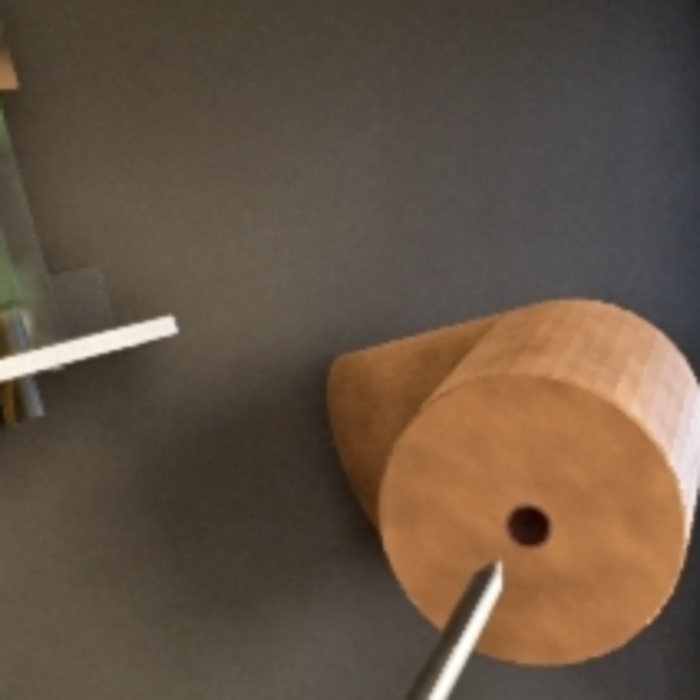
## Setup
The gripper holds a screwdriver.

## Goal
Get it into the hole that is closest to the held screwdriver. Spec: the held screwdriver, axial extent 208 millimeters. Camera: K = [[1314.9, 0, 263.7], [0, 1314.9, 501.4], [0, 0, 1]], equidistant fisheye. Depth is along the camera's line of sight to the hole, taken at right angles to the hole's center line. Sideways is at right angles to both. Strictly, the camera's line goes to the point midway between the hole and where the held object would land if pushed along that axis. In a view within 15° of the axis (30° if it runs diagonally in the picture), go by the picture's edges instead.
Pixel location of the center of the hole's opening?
(528, 526)
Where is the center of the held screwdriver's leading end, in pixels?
(496, 562)
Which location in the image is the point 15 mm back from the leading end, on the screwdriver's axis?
(467, 619)
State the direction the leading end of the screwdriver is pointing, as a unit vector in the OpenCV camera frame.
[0.38, -0.41, 0.83]
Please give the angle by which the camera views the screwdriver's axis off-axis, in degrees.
30
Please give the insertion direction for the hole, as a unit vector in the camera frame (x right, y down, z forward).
[0.37, -0.36, 0.86]
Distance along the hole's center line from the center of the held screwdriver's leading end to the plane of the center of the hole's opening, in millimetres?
13 mm
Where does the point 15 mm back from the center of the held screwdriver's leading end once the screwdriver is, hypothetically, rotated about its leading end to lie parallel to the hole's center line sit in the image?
(469, 613)
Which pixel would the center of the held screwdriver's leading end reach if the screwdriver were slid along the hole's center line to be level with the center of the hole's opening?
(516, 524)
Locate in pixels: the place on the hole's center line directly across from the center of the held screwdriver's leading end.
(509, 564)
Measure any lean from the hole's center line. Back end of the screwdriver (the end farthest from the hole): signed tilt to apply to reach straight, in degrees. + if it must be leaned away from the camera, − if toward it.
-3°
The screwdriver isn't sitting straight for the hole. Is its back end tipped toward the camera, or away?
Away
